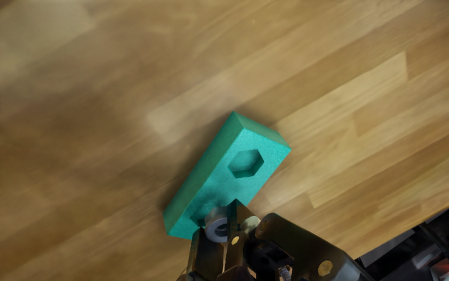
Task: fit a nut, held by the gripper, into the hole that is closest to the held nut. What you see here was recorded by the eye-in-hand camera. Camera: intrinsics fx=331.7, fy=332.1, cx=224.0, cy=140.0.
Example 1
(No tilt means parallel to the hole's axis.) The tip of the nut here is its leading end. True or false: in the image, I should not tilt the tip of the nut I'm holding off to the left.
False
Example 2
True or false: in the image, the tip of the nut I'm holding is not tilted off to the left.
True
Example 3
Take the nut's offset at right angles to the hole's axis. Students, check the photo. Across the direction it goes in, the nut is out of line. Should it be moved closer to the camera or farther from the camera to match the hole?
Farther
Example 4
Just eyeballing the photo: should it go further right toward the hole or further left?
It should go further left.
